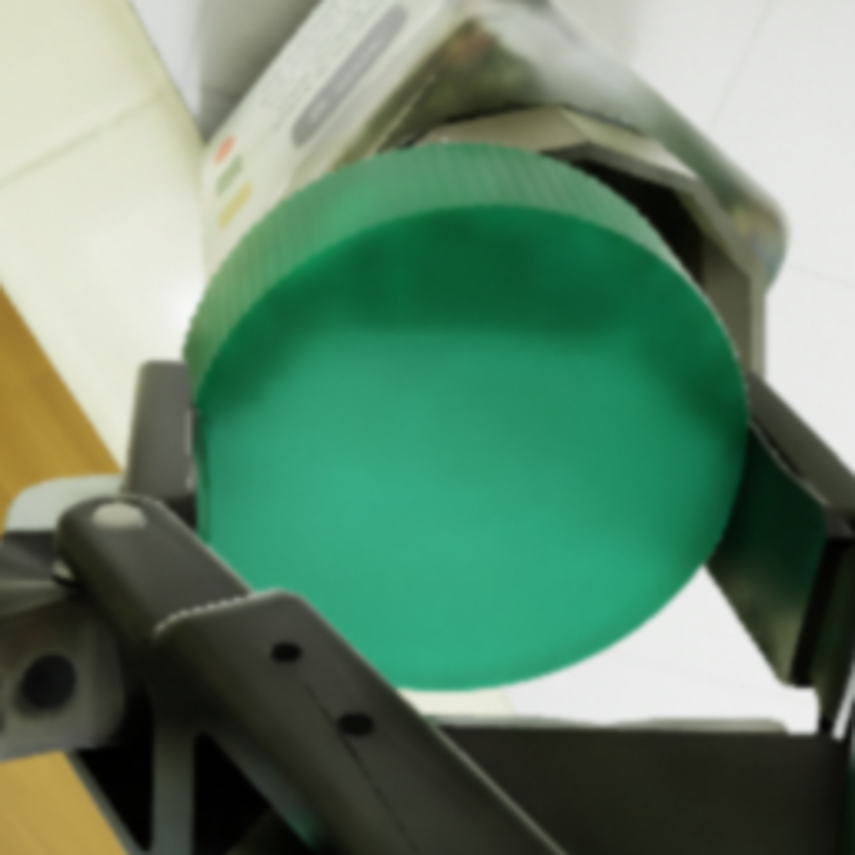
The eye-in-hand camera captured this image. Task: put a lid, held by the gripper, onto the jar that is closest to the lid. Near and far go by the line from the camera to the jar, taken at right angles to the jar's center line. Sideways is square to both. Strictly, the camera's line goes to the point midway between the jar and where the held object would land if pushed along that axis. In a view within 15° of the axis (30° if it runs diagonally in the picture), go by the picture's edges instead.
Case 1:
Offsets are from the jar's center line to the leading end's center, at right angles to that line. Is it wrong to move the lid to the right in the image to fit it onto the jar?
No

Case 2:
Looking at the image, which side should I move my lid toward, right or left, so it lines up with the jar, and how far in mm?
Right, 13.9 mm
